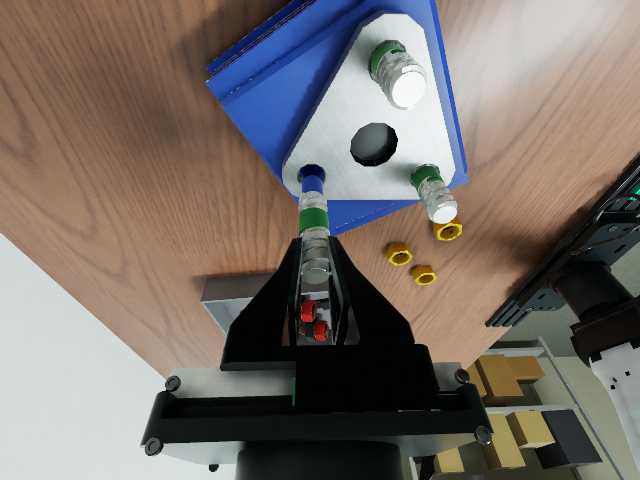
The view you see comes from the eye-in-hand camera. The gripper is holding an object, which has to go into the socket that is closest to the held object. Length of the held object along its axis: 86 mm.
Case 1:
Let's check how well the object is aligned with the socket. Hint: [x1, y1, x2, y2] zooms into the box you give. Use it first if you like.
[250, 140, 360, 250]
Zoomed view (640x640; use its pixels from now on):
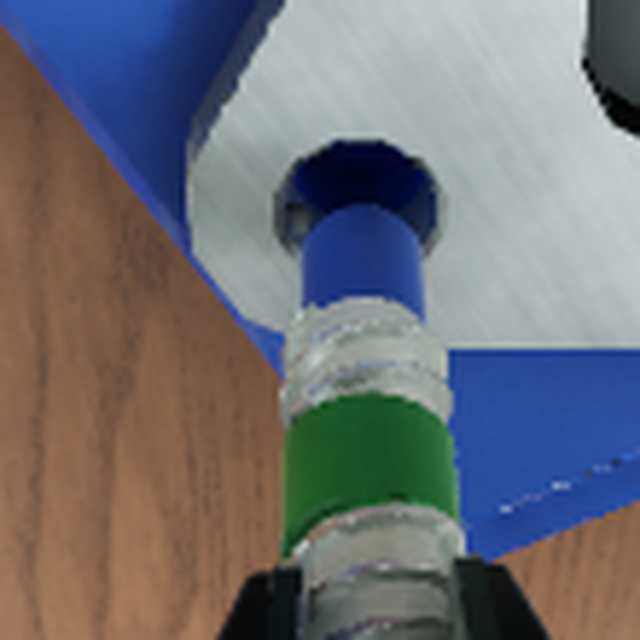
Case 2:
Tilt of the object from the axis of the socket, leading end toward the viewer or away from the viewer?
Toward
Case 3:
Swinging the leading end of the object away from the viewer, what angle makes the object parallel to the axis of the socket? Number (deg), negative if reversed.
4
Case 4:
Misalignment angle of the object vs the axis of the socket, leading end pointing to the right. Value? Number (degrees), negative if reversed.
0
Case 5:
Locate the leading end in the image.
[360, 244]
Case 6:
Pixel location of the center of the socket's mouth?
[359, 215]
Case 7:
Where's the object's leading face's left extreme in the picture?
[306, 245]
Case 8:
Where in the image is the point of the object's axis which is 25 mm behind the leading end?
[365, 372]
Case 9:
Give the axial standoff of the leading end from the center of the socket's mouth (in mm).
8
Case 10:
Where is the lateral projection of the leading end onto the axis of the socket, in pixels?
[360, 250]
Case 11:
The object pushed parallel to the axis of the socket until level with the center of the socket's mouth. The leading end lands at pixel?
[360, 208]
